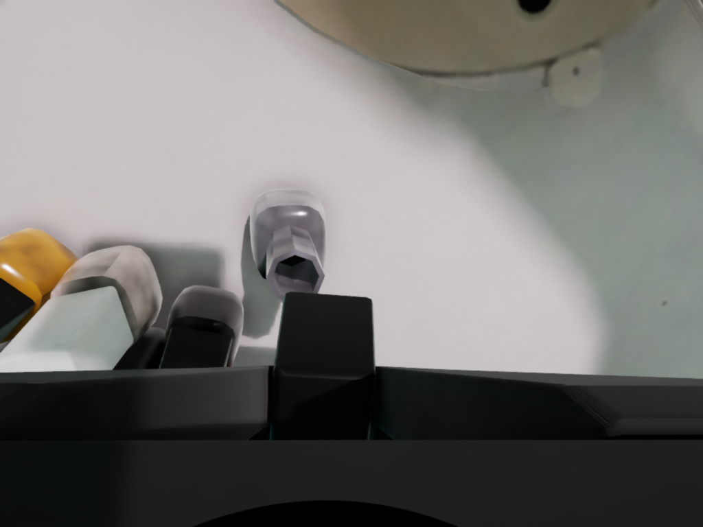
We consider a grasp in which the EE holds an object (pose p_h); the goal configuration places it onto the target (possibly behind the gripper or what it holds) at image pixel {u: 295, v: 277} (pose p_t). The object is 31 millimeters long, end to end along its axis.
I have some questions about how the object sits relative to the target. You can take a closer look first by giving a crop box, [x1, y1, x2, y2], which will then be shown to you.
[180, 190, 480, 490]
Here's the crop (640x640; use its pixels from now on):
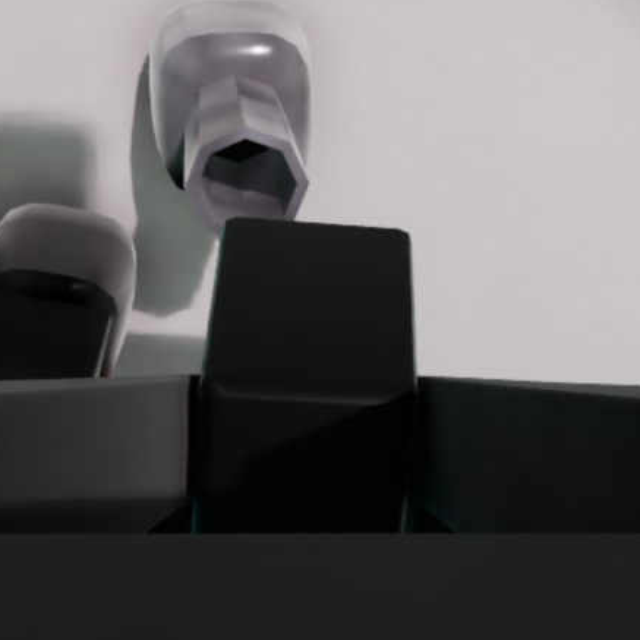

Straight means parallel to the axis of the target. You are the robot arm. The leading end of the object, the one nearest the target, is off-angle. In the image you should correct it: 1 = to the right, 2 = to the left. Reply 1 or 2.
2

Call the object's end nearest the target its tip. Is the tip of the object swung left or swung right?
It's swung right.

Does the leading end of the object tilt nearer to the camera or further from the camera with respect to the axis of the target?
Further

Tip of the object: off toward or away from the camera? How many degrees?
Away, 2.5°

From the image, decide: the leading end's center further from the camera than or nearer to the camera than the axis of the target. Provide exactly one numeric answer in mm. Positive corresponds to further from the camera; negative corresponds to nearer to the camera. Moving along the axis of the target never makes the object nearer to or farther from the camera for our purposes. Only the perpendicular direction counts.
7.3

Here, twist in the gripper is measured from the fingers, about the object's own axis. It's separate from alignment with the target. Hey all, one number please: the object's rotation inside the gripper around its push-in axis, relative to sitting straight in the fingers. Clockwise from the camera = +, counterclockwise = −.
3.4°

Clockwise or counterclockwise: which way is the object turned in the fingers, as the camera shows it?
clockwise

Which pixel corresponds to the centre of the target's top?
[246, 186]

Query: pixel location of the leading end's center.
[311, 310]

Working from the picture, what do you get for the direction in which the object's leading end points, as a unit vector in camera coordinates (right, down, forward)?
[-0.03, -0.28, 0.96]

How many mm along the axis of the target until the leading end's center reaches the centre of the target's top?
21.8 mm

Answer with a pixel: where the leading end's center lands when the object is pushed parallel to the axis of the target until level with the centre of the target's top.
[291, 233]

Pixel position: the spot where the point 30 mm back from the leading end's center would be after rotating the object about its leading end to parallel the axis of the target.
[354, 480]
